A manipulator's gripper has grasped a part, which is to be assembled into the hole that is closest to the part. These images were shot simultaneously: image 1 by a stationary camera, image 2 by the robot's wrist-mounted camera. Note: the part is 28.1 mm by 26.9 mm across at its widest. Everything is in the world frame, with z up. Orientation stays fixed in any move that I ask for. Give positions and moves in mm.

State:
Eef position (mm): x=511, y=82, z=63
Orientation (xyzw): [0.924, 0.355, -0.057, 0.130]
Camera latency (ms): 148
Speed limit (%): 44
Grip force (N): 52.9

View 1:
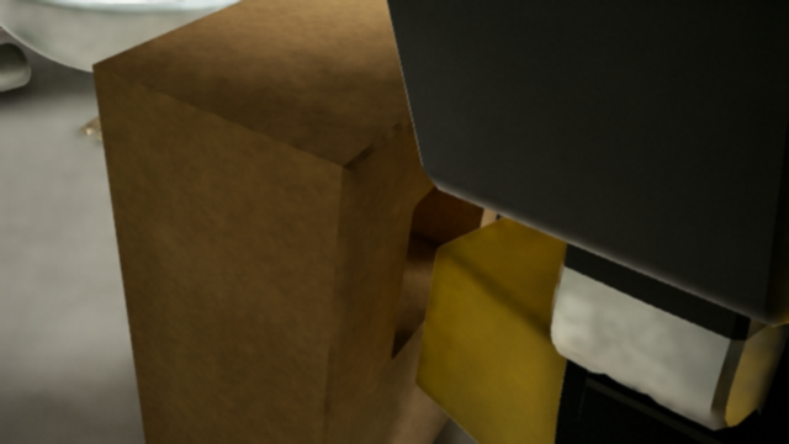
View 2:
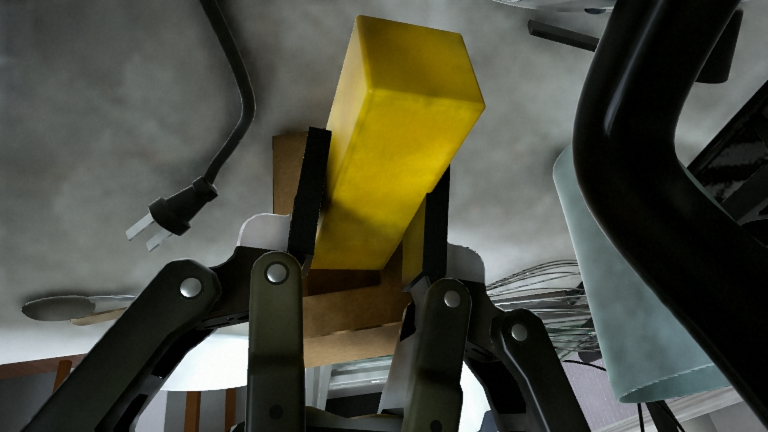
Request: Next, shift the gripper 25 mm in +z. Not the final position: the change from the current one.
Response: x=0, y=0, z=25
